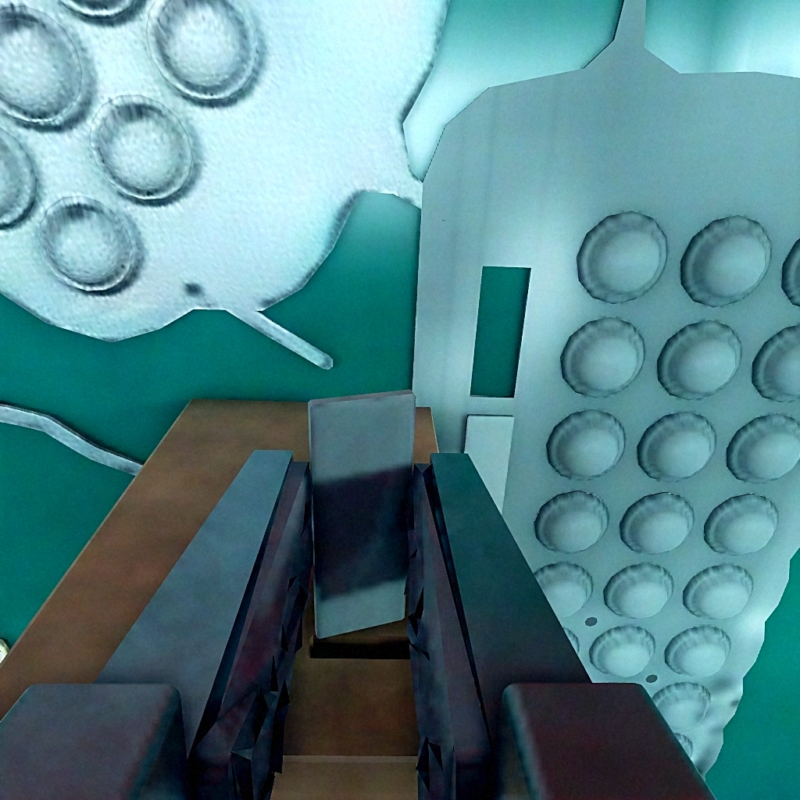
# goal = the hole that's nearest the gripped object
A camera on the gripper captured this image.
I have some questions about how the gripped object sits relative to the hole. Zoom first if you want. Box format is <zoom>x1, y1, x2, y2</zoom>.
<zoom>210, 300, 610, 700</zoom>
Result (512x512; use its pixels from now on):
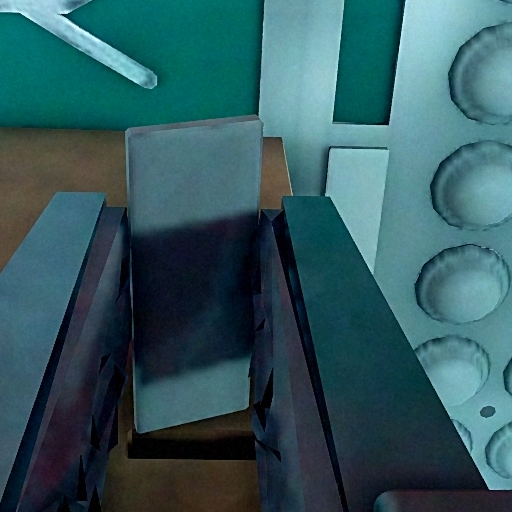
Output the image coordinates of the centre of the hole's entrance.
(194, 444)
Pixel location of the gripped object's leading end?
(192, 416)
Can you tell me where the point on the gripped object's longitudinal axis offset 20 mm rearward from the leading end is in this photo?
(194, 247)
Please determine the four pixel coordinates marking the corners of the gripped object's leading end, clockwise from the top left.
(133, 423), (244, 398), (249, 410), (137, 436)
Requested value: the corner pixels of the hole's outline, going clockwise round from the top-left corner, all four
(128, 428), (261, 430), (262, 460), (124, 458)
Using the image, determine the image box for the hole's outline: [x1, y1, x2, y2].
[124, 428, 262, 460]
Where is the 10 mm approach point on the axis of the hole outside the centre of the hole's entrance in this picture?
(196, 365)
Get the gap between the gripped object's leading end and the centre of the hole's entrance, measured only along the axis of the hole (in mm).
2.6
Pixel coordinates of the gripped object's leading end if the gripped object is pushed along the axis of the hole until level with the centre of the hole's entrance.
(191, 436)
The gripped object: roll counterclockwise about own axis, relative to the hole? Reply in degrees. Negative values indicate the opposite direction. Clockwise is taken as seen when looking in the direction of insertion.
17
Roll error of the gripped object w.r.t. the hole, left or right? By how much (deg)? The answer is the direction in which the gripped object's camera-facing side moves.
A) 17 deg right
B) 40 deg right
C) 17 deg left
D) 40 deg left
A
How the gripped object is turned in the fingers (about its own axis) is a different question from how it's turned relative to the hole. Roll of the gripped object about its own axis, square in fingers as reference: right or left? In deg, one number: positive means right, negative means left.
17
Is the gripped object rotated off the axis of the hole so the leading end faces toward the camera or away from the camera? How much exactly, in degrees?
1 deg away
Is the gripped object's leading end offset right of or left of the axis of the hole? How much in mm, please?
0.3 mm left
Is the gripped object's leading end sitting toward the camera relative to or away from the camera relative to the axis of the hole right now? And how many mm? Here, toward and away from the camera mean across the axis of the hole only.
1.0 mm away
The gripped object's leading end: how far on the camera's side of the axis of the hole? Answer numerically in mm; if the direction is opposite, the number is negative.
-1.0
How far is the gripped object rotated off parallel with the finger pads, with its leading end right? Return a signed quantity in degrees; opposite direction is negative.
0
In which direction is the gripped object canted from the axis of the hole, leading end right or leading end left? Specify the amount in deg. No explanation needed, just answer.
1 deg right
